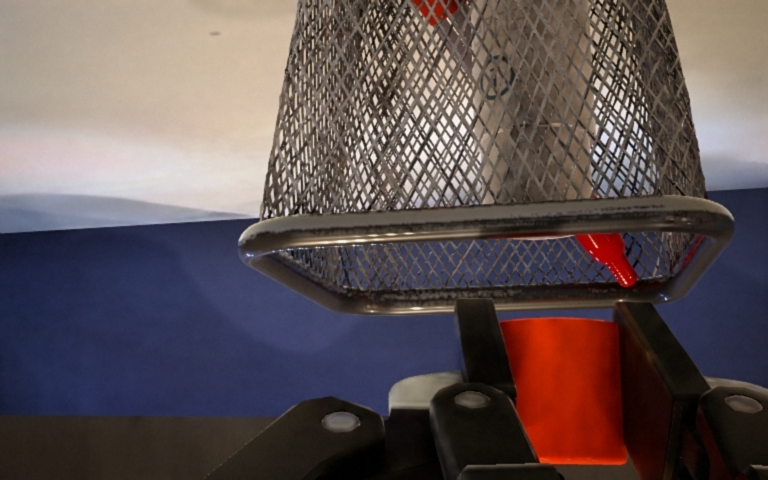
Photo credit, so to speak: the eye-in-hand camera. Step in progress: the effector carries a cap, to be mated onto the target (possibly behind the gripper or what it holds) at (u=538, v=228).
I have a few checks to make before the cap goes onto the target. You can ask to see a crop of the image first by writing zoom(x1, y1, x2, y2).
zoom(270, 40, 710, 480)
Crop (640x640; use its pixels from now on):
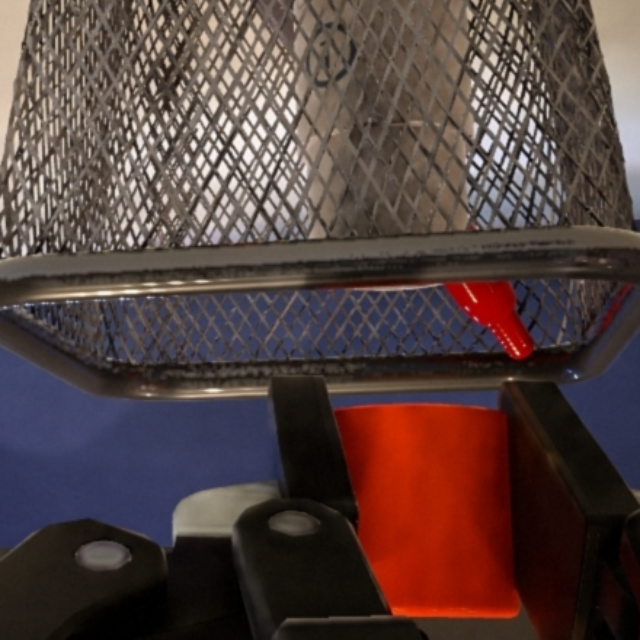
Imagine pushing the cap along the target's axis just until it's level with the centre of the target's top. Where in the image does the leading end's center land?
[397, 247]
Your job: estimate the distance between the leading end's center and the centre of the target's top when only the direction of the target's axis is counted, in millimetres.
23.5
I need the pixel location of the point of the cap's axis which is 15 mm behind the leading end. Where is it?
[409, 534]
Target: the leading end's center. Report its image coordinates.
[405, 419]
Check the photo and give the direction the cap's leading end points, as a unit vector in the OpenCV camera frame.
[0.01, -0.97, 0.24]
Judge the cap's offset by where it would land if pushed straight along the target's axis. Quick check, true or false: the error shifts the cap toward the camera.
True
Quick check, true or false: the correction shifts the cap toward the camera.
False
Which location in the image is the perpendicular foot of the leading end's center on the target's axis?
[396, 432]
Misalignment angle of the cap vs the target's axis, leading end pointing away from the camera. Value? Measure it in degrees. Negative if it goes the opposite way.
2
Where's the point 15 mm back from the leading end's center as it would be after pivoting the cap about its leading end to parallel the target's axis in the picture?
[410, 534]
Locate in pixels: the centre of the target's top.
[390, 274]
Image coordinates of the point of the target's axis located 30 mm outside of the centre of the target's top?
[398, 477]
